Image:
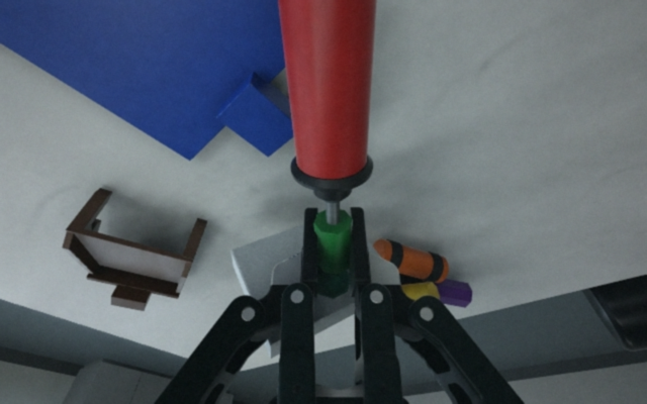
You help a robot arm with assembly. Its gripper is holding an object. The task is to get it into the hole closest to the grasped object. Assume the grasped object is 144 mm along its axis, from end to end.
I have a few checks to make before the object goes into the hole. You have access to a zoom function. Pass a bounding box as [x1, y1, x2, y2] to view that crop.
[280, 150, 440, 310]
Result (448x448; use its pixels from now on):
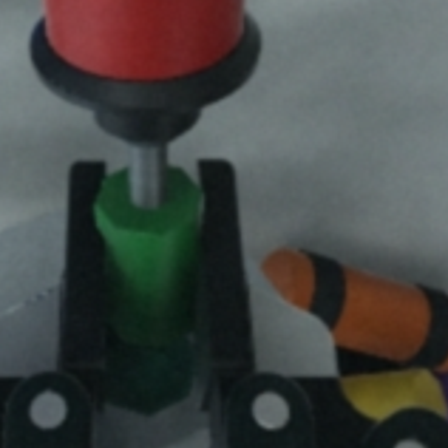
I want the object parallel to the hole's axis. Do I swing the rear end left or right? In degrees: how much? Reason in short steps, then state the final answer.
Leading end at (152, 309)
50 mm back along its center line: (146, 81)
If it were straight, that would be at (206, 106)
The difference has a component of 65.0 px left
At about 7.27 px/mm, that's 65.0 / 7.27 = 8.9 mm
Its rear end leans asin(8.9 / 50) = 10° that way, so its leading end points right
Final answer: right, 10 deg
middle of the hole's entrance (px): (139, 358)
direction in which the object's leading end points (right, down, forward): [0.04, 0.76, 0.64]
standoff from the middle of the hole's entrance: 16.4 mm
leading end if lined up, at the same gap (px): (152, 311)
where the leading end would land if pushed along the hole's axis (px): (139, 356)
